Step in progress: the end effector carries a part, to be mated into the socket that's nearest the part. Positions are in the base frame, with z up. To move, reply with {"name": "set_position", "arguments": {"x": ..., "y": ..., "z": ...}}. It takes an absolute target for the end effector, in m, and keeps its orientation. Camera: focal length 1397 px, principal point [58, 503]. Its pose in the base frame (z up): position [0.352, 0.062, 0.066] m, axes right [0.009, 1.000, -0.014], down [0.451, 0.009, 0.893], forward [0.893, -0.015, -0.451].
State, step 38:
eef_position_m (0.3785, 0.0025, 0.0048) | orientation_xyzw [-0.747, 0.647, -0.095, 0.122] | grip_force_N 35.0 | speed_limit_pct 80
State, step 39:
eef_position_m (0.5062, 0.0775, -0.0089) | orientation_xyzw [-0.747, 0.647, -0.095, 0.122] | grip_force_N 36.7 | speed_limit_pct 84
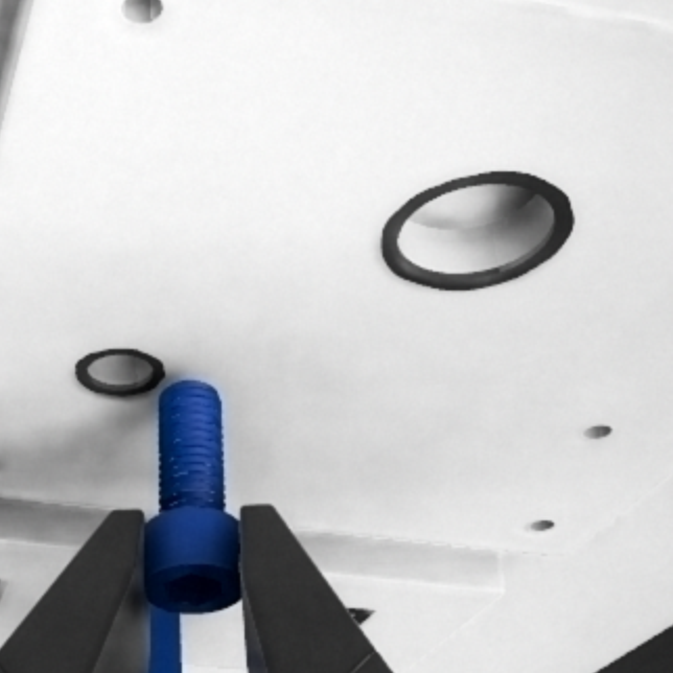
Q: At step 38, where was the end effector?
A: (0.3785, 0.0025, 0.0048)

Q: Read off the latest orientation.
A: [-0.747, 0.647, -0.095, 0.122]

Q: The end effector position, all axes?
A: (0.5062, 0.0775, -0.0089)

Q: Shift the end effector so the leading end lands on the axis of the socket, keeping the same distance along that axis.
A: {"name": "set_position", "arguments": {"x": 0.5076, "y": 0.0686, "z": -0.0089}}
